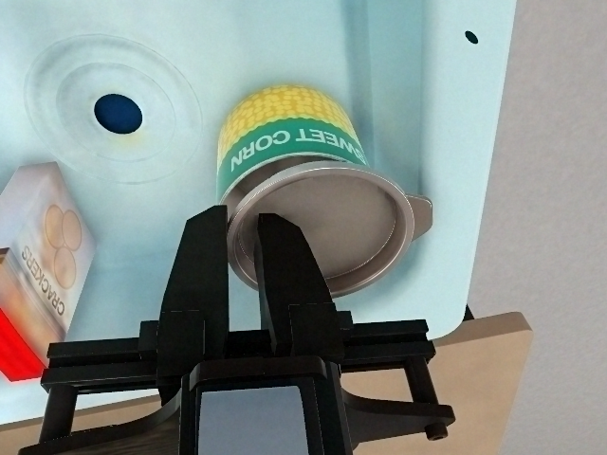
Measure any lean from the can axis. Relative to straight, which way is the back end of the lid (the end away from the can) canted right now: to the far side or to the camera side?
Far side
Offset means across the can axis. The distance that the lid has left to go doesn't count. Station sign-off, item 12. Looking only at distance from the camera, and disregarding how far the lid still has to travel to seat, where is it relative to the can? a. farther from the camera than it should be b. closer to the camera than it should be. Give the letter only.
b
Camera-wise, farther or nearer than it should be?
Nearer
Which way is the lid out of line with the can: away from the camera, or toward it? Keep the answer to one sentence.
It is out of line toward the camera.
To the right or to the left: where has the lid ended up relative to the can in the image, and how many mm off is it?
To the right, 5.5 mm
